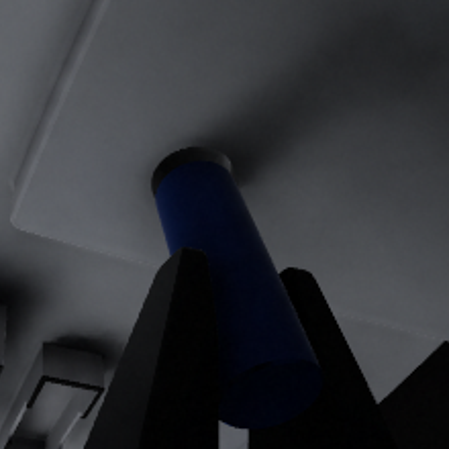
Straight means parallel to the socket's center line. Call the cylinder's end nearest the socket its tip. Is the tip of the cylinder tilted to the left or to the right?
The tip is tilted to the left.
